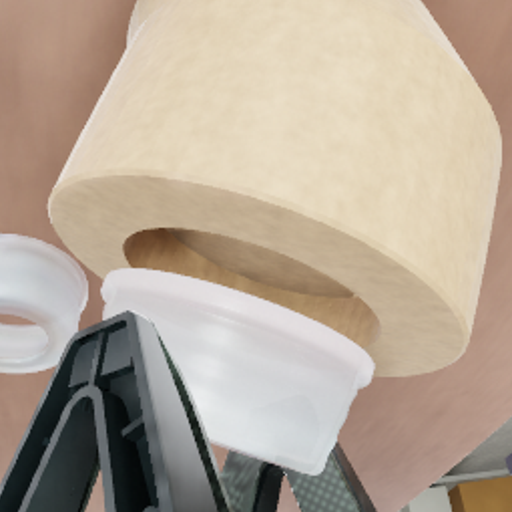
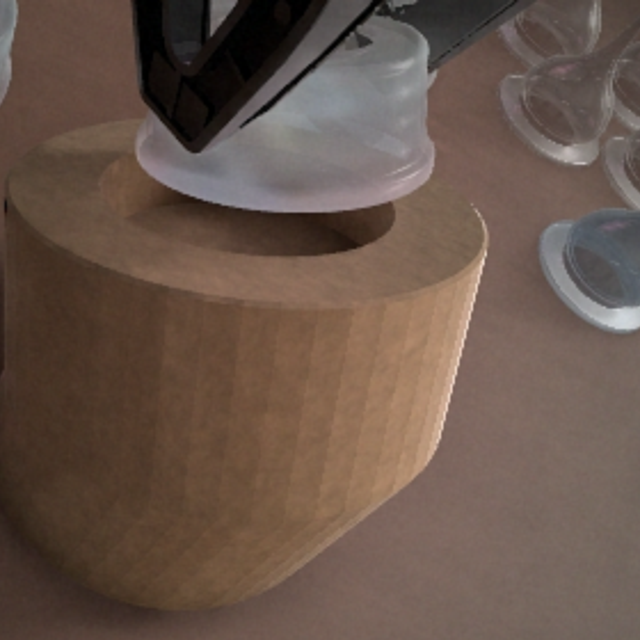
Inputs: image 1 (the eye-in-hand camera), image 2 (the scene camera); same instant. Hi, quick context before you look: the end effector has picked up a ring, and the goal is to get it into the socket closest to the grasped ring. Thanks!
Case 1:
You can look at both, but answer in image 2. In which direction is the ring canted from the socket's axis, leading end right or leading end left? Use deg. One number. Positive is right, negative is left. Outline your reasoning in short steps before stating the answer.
Leading end at [283, 155]
10 mm back along its center line: [288, 89]
If it were straight, that would be at [292, 89]
The difference has a component of 4.9 px left
At about 6.87 px/mm, that's 4.9 / 6.87 = 0.7 mm
Its tail end leans asin(0.7 / 10) = 4° that way, so its leading end points right
Final answer: 4
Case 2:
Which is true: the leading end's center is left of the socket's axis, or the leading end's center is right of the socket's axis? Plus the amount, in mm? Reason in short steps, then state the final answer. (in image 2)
Leading end at [283, 155], socket at [248, 193]
Gap along the axis ≈ 6.6 mm
Pushed straight in, it lands at [278, 196]
Its miss has a component of 30.0 px right
Scale that way ≈ 6.52 px/mm
Offset = 30.0 / 6.52 = 4.6 mm
Final answer: Right, 4.6 mm
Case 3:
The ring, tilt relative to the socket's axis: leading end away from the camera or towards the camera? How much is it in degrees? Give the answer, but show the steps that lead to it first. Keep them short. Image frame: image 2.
If it were straight, the ring would be seen about 71° from end-on
It's seen about 70° from end-on
Its tail end leans 71 - 70 = 1° towards the camera, so its leading end points away from the camera
Final answer: Away, 1°
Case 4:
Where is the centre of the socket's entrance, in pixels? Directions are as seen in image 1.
[249, 297]
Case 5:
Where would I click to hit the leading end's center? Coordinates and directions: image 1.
[238, 326]
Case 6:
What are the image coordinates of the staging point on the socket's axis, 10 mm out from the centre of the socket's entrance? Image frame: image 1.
[229, 352]
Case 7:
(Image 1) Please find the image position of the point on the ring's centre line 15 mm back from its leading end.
[207, 416]
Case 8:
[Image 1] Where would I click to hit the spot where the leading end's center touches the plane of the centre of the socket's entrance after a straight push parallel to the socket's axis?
[252, 289]
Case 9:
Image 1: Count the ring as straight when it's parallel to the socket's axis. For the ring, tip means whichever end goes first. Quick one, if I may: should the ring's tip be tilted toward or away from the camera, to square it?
Away
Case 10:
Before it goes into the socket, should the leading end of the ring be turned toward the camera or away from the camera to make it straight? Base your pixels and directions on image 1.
away
